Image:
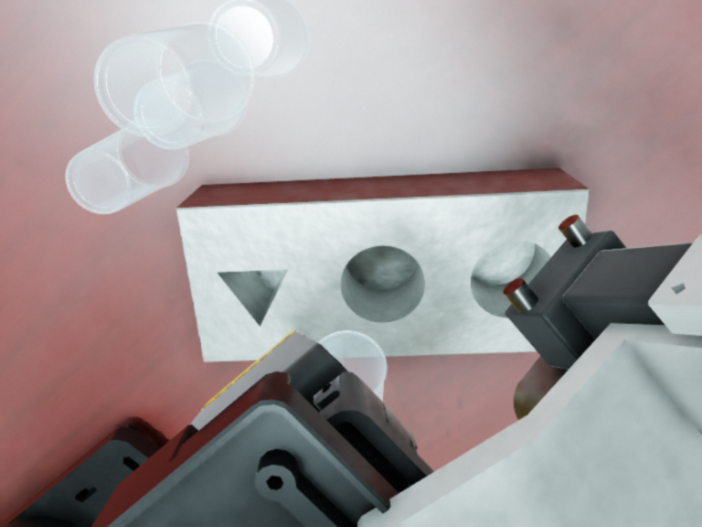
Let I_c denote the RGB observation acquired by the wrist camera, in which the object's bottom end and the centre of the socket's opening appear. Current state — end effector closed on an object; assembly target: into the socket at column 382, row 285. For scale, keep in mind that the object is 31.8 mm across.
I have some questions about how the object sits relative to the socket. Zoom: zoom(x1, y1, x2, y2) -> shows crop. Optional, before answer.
zoom(150, 180, 490, 520)
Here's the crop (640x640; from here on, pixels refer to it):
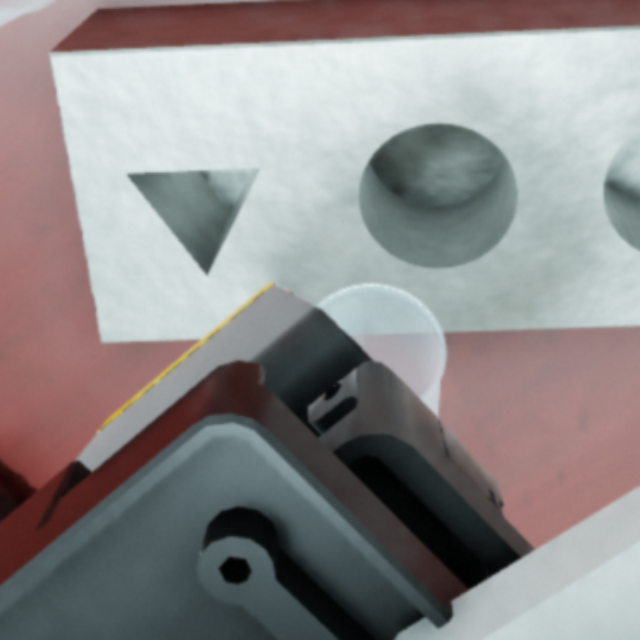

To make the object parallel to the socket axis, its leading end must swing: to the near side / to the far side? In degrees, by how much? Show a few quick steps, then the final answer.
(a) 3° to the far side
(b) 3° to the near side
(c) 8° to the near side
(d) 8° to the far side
If it were straight, the object would be seen about 33° from end-on
It's seen about 25° from end-on
Its tail end leans 33 - 25 = 8° to the near side, so its leading end points to the far side
=> c

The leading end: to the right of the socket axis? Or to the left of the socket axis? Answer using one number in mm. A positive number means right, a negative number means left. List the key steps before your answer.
Leading end at (371, 352), socket at (438, 197)
Gap along the axis ≈ 15.8 mm
Pushed straight in, it lands at (374, 314)
Its miss has a component of 60.8 px left
Scale that way ≈ 4.5 px/mm
Offset = 60.8 / 4.5 = 13.5 mm
=> -13.5

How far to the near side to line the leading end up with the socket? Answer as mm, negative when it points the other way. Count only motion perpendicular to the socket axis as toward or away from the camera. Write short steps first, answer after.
Leading end at (371, 352), socket at (438, 197)
Gap along the axis ≈ 15.8 mm
Pushed straight in, it lands at (374, 314)
Its miss has a component of 118.1 px to the far side
Scale that way ≈ 4.01 px/mm
Offset = 118.1 / 4.01 = 29.5 mm
=> 29.5
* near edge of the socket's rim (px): (440, 123)
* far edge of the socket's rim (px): (435, 268)
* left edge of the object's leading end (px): (297, 350)
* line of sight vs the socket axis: 25°
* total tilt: 8°
